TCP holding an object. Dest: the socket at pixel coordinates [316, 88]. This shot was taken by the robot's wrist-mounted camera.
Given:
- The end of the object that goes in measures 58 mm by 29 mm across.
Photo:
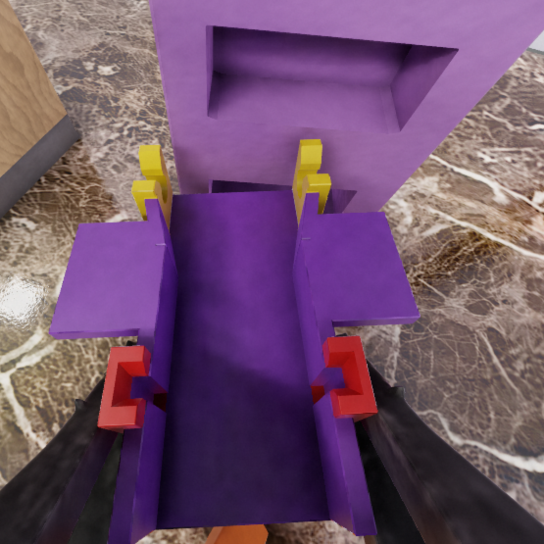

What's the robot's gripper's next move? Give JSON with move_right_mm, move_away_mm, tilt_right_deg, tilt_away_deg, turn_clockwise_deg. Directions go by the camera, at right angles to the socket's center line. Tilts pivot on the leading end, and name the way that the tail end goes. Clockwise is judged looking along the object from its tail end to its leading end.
{"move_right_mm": 26.4, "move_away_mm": -30.8, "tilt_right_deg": -5, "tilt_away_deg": 8, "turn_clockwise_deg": 5}
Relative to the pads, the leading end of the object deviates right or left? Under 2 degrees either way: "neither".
neither
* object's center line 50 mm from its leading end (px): [236, 312]
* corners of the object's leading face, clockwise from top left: [139, 144], [320, 138], [308, 193], [157, 199]
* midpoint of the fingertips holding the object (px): [238, 355]
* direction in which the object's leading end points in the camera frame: [-0.04, -0.79, 0.61]
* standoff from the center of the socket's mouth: 8 mm
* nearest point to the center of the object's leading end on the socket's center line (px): [318, 109]
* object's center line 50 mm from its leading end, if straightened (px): [221, 319]
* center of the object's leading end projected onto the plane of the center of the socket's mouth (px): [233, 153]
